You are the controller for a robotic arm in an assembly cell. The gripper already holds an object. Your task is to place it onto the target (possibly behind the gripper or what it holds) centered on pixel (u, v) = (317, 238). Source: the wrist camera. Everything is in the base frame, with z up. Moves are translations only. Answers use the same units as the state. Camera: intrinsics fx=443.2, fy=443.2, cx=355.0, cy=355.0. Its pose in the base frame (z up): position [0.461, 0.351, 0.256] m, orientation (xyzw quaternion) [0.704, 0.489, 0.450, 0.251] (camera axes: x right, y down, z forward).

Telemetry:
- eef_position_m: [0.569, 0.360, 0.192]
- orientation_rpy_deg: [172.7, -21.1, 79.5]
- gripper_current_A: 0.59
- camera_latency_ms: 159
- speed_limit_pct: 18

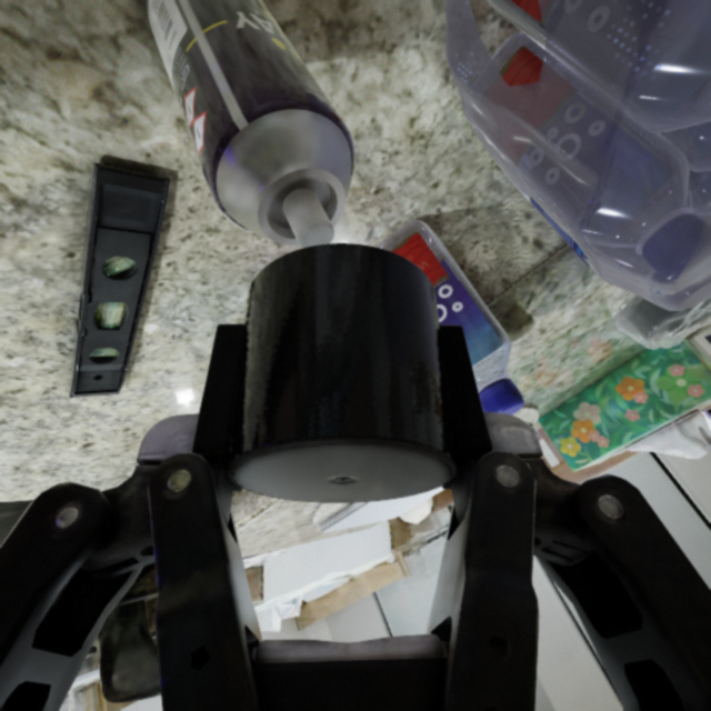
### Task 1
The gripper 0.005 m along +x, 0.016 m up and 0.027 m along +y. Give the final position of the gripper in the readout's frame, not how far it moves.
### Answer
[0.574, 0.387, 0.208]
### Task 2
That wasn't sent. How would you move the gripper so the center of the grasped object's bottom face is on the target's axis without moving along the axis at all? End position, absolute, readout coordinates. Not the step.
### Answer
[0.569, 0.363, 0.192]
